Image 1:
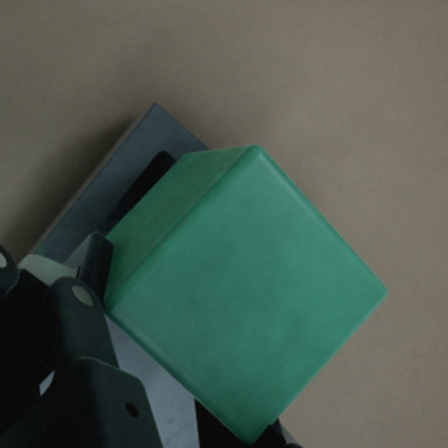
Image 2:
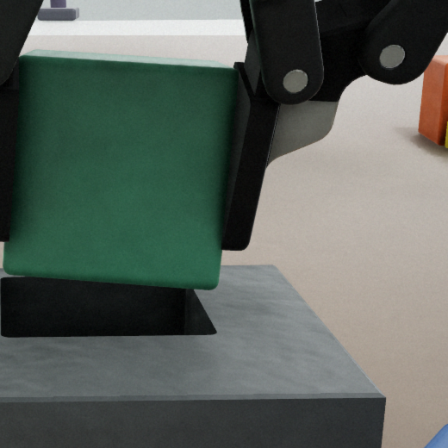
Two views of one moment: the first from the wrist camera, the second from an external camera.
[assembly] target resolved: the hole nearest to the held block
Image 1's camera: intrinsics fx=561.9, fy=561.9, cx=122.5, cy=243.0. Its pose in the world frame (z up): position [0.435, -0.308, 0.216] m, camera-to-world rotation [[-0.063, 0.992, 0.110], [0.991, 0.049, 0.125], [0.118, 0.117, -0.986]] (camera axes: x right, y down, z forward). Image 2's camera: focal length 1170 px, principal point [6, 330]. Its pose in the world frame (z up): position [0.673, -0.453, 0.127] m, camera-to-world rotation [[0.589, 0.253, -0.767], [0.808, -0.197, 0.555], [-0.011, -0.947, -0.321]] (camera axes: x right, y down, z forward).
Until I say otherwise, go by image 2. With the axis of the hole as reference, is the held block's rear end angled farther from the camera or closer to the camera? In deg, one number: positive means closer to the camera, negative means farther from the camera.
-4

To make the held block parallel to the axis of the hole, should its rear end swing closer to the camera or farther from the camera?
Closer

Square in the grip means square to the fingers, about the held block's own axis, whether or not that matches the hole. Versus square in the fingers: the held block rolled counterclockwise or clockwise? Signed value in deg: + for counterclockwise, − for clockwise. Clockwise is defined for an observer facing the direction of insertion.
-6

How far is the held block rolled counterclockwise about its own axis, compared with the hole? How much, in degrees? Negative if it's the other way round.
-5

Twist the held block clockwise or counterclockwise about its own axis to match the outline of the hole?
Counterclockwise

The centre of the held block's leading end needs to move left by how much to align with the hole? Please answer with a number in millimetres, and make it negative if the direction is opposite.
2.0

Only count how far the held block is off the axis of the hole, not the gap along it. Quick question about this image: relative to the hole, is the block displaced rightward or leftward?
It's displaced rightward.
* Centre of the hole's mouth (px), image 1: [171, 258]
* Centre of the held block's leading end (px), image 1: [184, 266]
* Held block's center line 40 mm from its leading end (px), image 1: [237, 292]
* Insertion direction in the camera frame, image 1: [-0.12, -0.12, 0.99]
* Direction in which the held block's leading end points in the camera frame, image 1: [-0.21, -0.11, 0.97]
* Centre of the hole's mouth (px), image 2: [100, 303]
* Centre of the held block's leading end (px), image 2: [109, 262]
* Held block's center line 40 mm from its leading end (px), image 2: [123, 99]
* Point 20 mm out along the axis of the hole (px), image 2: [101, 226]
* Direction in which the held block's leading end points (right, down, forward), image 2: [-0.06, 0.96, 0.26]
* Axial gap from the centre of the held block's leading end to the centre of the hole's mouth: 10.5 mm
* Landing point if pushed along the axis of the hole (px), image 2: [108, 303]
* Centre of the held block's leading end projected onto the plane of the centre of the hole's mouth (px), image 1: [177, 261]

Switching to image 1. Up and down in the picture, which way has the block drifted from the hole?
Down

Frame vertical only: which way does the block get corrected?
Toward the top
